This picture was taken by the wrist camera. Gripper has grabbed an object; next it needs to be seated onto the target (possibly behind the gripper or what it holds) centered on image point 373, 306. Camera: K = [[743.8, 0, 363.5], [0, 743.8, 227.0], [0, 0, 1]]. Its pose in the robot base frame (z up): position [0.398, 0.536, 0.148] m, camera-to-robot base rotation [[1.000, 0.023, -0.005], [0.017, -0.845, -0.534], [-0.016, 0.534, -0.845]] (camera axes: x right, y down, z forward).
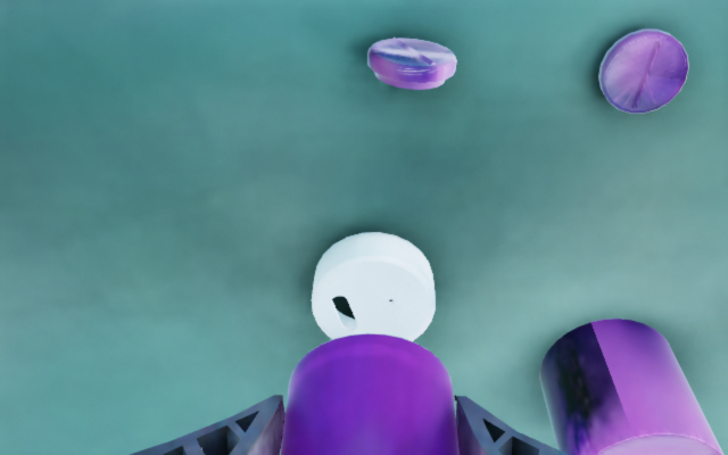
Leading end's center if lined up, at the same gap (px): [373, 371]
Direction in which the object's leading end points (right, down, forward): [0.01, -0.61, 0.79]
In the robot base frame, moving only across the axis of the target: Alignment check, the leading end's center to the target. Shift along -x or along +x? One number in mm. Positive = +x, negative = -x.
0.3
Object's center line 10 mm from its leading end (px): [370, 439]
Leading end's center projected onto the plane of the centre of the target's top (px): [371, 324]
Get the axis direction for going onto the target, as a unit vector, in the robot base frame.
[0.00, 0.00, -1.00]
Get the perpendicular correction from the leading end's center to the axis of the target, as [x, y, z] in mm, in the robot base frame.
[0.3, 4.1, 0.0]
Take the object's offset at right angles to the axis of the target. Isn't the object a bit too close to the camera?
No
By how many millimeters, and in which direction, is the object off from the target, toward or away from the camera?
4.1 mm away from the camera
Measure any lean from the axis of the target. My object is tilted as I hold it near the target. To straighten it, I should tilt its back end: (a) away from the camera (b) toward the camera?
b
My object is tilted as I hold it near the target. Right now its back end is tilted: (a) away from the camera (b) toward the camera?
a
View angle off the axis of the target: 38 degrees
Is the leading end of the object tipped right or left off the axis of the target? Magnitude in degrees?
0 degrees
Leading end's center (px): [370, 390]
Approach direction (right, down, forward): [0.02, -0.53, 0.85]
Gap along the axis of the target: 17.1 mm
